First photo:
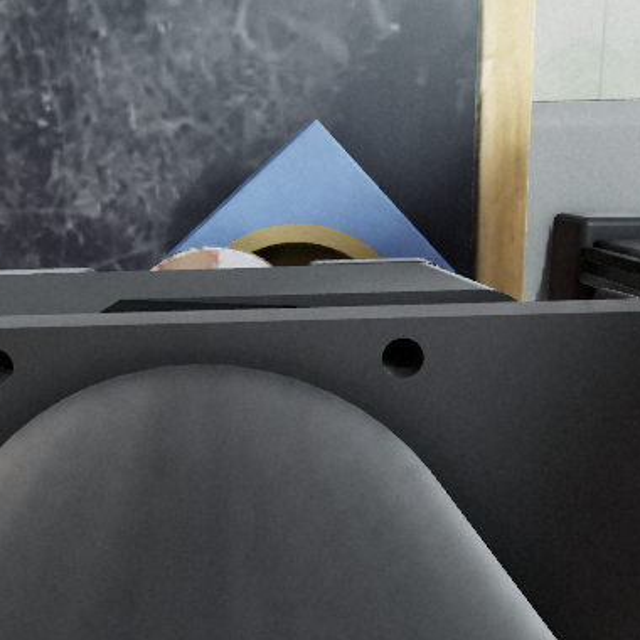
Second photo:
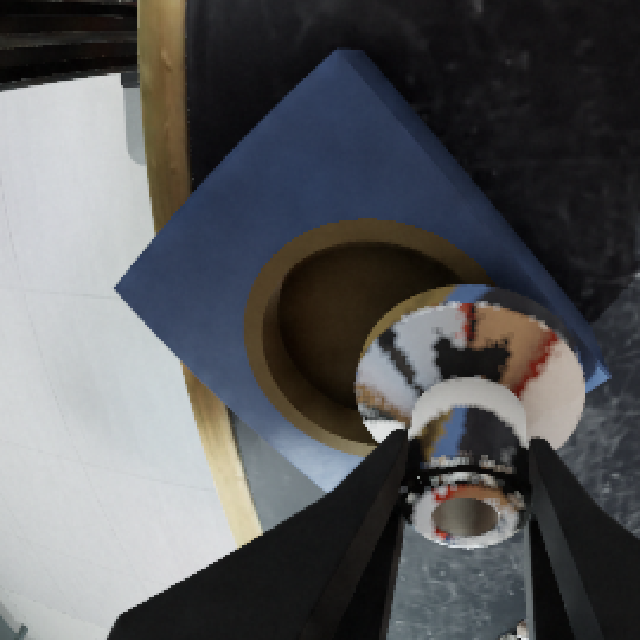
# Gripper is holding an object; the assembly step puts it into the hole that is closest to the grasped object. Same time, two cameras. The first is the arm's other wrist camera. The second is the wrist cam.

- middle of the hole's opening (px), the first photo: (294, 342)
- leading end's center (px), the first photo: (213, 338)
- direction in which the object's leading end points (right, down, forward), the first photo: [0.06, -0.09, 0.99]
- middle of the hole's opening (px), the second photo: (375, 354)
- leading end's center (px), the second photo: (470, 382)
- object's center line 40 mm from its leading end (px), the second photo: (465, 506)
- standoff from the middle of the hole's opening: 5.9 mm
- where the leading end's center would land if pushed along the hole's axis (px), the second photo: (470, 370)
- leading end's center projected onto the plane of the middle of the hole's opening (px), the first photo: (214, 332)
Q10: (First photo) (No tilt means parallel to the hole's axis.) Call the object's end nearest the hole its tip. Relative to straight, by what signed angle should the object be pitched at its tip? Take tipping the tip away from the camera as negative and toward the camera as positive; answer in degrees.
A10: +5°
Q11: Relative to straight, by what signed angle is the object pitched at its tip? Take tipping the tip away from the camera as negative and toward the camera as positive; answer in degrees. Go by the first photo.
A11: -5°
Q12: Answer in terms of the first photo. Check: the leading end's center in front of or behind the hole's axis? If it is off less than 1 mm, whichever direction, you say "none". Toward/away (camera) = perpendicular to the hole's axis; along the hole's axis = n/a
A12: in front
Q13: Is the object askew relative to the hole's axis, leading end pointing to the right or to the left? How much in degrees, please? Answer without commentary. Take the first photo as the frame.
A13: left, 2°
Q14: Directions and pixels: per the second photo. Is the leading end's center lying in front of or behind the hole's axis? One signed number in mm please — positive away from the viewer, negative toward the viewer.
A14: 0.4
